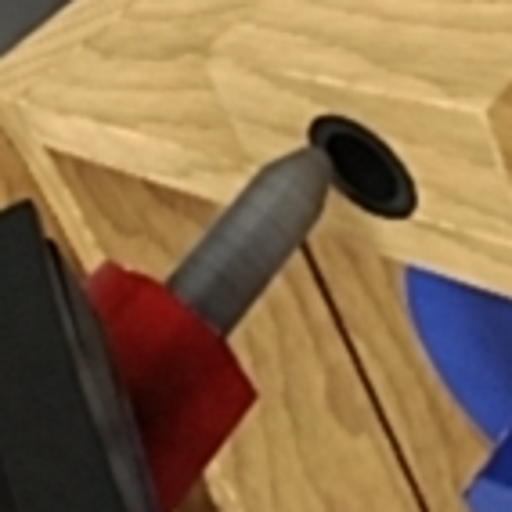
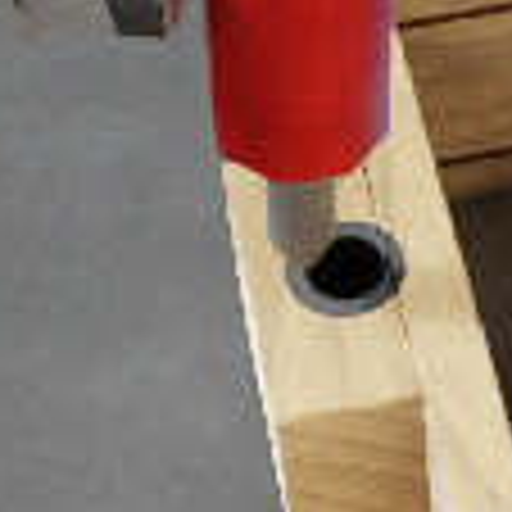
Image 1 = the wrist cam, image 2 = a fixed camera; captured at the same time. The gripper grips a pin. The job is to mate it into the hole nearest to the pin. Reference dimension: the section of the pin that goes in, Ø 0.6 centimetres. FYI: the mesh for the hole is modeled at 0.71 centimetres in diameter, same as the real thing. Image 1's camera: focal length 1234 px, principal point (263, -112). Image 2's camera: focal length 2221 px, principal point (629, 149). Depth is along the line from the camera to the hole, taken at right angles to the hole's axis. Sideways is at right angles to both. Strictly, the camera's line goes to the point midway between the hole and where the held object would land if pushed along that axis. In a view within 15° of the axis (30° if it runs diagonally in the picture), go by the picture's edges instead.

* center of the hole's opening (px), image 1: (361, 167)
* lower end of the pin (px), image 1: (319, 156)
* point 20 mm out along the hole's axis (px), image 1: (199, 349)
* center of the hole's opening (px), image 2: (345, 268)
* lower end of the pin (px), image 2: (302, 257)
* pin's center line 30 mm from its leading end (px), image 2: (297, 16)
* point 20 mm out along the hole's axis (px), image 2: (330, 122)
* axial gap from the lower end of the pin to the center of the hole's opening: 3.1 mm
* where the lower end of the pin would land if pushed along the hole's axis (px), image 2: (305, 278)
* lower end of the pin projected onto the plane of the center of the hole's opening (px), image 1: (343, 131)
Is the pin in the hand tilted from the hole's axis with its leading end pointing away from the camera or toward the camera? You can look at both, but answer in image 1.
toward
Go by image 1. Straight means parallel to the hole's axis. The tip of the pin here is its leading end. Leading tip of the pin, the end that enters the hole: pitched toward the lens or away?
Toward the lens
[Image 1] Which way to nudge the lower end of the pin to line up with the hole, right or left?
right
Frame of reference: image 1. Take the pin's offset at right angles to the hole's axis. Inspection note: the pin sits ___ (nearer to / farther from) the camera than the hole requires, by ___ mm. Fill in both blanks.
Nearer to, 2.2 mm
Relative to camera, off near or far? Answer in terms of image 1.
Near
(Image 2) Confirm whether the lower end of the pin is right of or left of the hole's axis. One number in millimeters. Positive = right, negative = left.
-3.7
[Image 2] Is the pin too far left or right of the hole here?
left
